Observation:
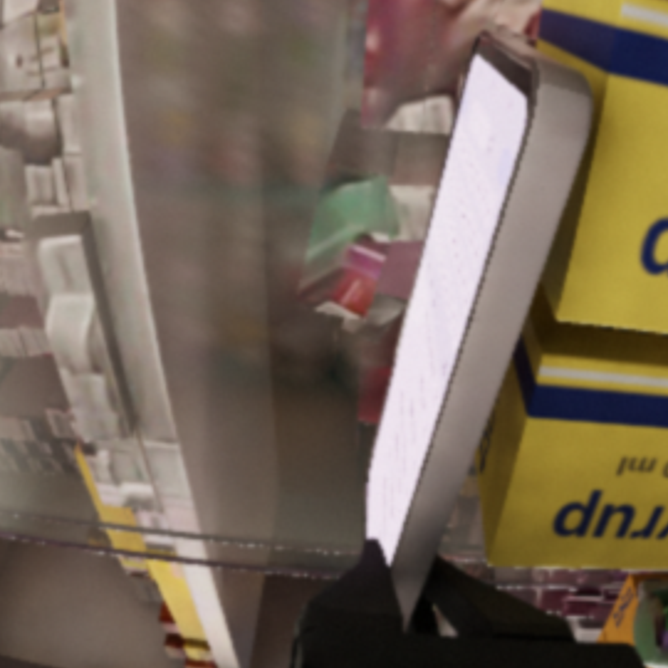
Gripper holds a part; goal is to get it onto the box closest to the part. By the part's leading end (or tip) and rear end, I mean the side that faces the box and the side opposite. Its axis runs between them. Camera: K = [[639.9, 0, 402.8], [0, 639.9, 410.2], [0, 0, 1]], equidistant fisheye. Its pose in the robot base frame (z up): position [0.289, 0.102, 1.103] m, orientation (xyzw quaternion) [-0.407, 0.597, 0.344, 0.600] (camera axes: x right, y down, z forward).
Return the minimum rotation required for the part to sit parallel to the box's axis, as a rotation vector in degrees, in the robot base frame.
[-7, -1, 0]

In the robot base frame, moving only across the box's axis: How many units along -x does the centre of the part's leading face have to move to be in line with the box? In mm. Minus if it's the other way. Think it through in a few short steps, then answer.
Move down in the image ≈ 5.0 mm, along [-0.87, 0.49, 0.00]
Move farther from the camera ≈ 8.5 mm, along [0.49, 0.87, 0.00]
x: 5.0 × -0.87 + 8.5 × 0.49 = -0.2 mm
So: 0.2

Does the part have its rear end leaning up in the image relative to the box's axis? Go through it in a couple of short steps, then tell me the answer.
Leading end at [456, 369]
10 mm back along its center line: [419, 363]
If it were straight, that would be at [418, 366]
The difference has a component of 2.8 px up in the image
At about 3.84 px/mm, that's 2.8 / 3.84 = 0.7 mm
Its rear end leans asin(0.7 / 10) = 4° that way, so its leading end points down in the image
So: yes

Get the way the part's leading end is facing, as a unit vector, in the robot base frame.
[-0.01, 0.13, -0.99]

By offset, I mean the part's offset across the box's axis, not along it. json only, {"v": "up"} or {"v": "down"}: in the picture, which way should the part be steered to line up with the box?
{"v": "down"}

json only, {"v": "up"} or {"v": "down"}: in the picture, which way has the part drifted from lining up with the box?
{"v": "up"}

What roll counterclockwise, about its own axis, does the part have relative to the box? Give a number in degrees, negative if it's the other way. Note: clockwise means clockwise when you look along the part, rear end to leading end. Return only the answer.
-2

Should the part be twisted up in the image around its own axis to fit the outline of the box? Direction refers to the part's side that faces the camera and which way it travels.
yes

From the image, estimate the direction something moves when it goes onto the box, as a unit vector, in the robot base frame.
[0.00, 0.00, -1.00]

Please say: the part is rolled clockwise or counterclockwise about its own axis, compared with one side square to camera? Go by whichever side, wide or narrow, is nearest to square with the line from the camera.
clockwise

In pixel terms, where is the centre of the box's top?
[496, 391]

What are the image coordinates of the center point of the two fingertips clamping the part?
[390, 556]

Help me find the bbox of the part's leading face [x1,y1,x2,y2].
[392, 37, 610, 658]

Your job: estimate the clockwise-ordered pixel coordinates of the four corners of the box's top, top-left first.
[501, 230], [543, 353], [486, 569], [469, 413]

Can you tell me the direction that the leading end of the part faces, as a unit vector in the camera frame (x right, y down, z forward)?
[0.98, 0.14, 0.15]

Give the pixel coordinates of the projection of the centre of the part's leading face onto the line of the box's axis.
[451, 387]

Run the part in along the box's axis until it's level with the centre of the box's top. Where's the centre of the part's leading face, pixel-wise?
[503, 373]

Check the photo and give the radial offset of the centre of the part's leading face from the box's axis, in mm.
9.9 mm

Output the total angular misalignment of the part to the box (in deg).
7°
